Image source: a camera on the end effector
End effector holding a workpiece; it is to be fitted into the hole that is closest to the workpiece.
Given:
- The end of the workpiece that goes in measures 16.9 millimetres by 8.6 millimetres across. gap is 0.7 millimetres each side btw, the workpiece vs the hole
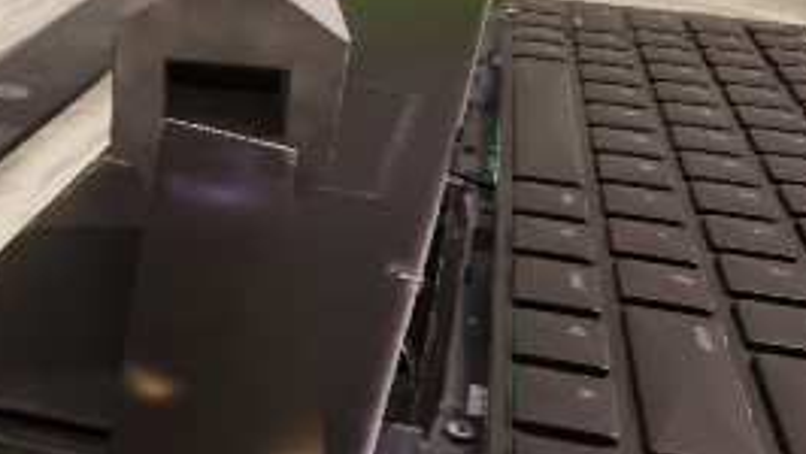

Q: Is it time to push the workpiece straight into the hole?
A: No. Roll the workpiece 8 degrees counterclockwise, as seen from its back end. Then push it straight in.
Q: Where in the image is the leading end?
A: [224, 164]
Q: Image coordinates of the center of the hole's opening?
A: [225, 99]
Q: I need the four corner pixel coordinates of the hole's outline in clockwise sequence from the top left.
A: [163, 58], [294, 68], [285, 138], [159, 128]
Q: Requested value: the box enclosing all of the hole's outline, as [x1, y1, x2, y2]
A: [159, 58, 294, 138]
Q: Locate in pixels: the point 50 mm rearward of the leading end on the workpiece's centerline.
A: [216, 395]
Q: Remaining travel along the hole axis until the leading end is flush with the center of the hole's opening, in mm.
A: 26 mm
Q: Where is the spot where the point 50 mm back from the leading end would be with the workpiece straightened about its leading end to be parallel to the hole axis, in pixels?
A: [223, 384]
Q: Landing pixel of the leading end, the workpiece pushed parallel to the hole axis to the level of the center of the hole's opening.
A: [224, 97]
